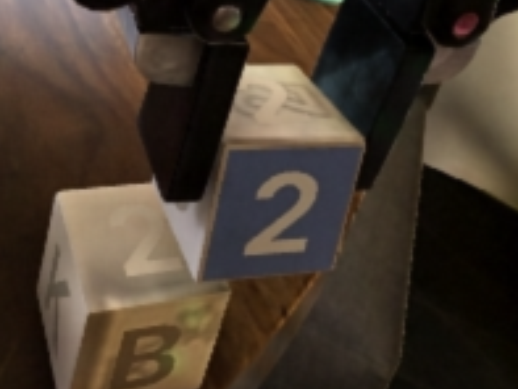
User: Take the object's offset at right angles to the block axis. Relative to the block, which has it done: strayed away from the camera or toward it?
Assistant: away
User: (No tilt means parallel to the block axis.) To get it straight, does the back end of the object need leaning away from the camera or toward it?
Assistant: Toward the camera
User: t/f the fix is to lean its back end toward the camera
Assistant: true
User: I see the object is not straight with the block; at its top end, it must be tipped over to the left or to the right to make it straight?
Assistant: It must be tipped to the right.
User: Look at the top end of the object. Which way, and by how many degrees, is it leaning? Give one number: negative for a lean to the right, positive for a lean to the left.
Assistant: +4°
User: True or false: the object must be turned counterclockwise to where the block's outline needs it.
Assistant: True
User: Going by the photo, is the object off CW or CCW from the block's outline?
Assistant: It's off 4° CW.
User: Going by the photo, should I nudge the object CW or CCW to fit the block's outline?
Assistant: Nudge it 4° CCW.
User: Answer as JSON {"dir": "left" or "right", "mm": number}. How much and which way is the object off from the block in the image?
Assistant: {"dir": "right", "mm": 18}
